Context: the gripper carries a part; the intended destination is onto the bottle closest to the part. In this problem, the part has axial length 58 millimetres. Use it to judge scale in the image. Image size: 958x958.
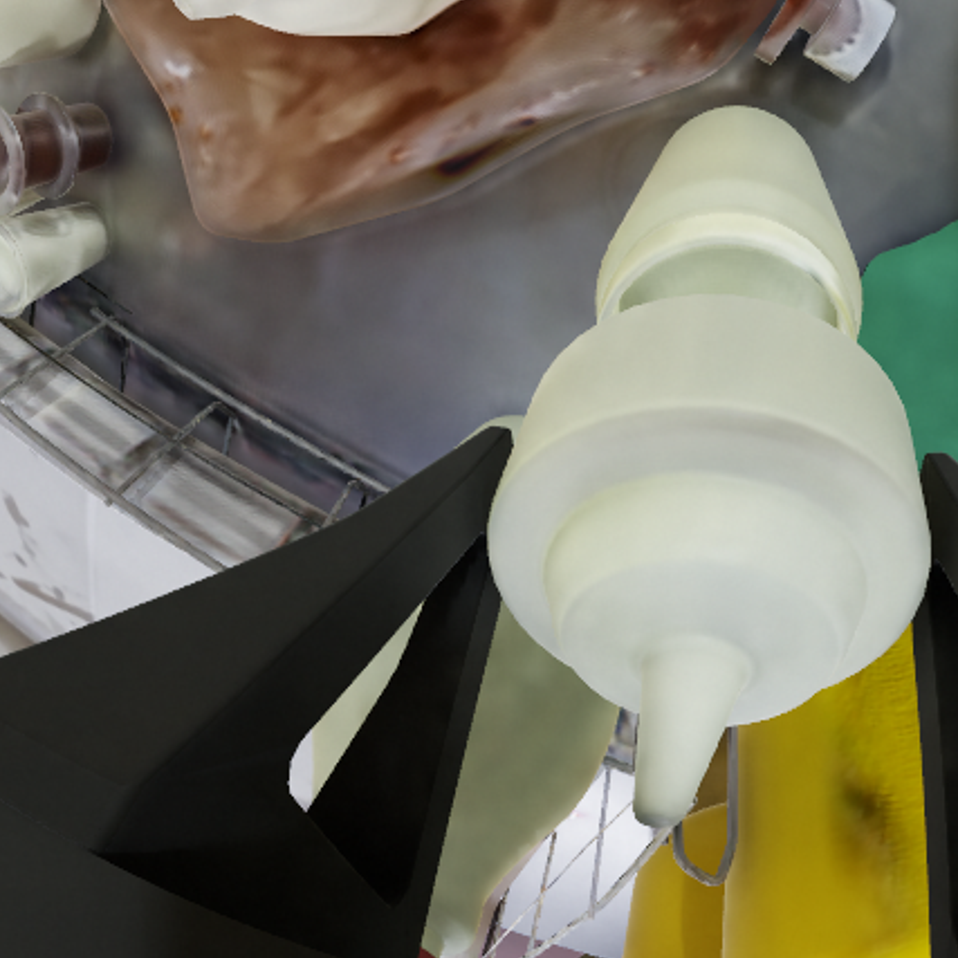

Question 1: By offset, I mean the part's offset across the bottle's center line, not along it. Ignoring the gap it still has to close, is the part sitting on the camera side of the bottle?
Yes

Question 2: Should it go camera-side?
No.

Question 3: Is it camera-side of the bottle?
Yes.

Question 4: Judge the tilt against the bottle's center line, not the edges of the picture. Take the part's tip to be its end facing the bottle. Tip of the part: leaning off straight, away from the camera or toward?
Toward

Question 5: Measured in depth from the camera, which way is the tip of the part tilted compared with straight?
Toward the camera
